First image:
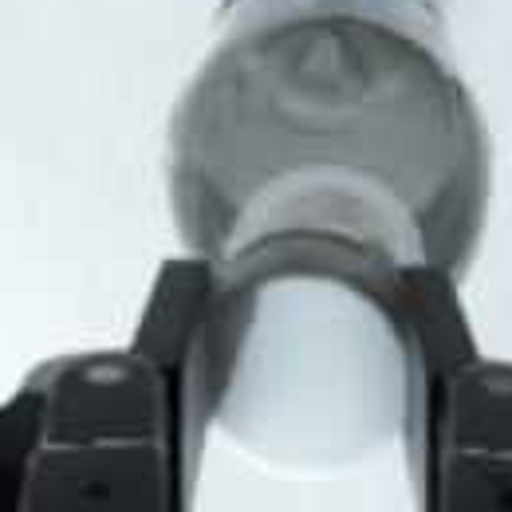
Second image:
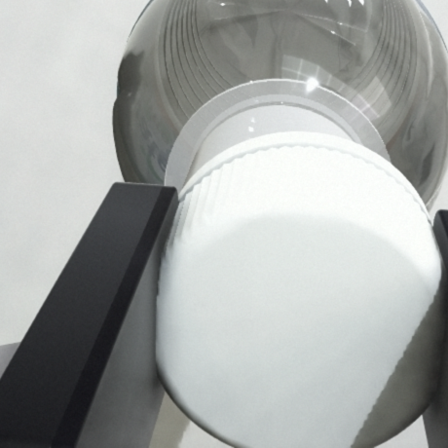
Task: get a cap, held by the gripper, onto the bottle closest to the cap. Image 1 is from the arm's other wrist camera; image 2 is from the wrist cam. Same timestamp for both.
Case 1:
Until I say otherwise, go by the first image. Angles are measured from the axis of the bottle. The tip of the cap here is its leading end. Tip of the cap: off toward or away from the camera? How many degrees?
Away, 3°

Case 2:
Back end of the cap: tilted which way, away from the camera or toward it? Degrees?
Toward the camera, 3°

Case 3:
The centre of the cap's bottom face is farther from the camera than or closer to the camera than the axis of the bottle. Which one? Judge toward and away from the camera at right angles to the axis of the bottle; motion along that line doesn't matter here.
Farther
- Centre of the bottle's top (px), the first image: (325, 263)
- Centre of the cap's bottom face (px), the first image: (307, 327)
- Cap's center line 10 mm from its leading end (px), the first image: (305, 359)
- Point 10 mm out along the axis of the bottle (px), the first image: (325, 291)
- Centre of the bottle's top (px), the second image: (278, 194)
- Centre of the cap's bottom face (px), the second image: (297, 258)
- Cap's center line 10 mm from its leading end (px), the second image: (298, 310)
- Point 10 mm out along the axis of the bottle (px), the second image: (277, 224)
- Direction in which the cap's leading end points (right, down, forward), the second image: [0.06, -0.28, 0.96]
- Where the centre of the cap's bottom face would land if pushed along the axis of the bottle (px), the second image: (297, 190)
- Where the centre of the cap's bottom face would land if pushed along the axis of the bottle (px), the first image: (309, 267)
